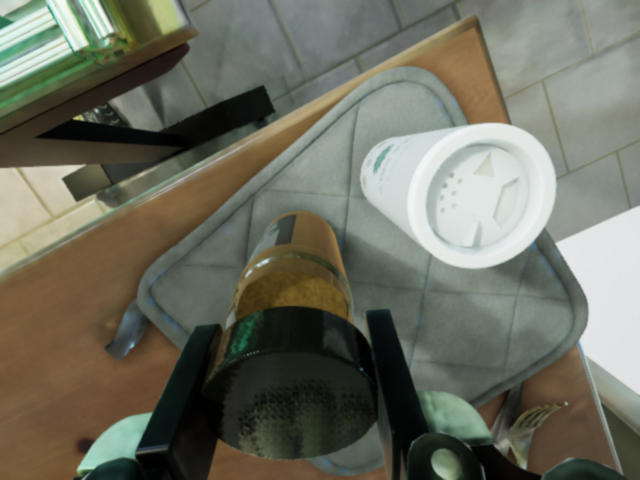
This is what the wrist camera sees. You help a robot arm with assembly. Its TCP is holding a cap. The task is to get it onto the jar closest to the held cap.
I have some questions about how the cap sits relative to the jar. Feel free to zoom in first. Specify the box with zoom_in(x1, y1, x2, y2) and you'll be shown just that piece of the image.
zoom_in(90, 170, 400, 480)
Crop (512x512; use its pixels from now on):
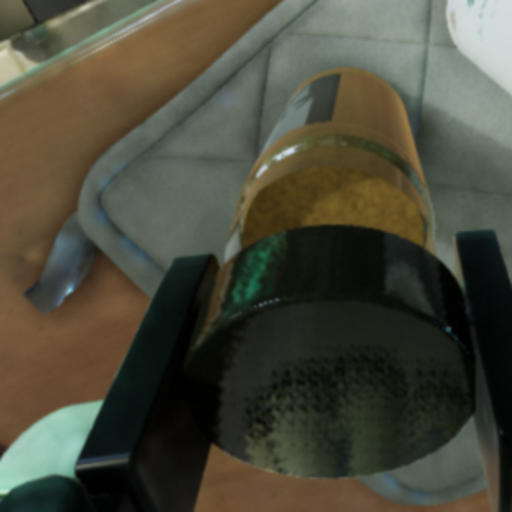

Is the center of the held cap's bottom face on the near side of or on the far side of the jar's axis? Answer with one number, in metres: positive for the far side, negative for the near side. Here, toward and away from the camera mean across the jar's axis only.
0.0031

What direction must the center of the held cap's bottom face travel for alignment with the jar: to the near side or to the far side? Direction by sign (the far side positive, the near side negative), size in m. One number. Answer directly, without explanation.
-0.0031

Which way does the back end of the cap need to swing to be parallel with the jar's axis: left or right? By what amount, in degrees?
left, 2°

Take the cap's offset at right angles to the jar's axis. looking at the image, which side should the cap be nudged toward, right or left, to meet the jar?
left

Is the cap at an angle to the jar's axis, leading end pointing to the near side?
yes

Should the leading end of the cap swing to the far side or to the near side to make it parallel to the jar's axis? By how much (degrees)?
far side, 14°

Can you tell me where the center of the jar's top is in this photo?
(333, 241)

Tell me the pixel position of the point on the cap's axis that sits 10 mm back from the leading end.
(333, 378)

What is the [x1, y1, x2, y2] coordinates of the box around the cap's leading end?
[202, 223, 466, 402]

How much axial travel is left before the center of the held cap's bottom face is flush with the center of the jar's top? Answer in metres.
0.0218 m

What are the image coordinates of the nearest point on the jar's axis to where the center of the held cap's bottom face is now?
(327, 307)

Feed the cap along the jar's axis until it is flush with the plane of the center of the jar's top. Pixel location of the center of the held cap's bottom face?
(340, 255)
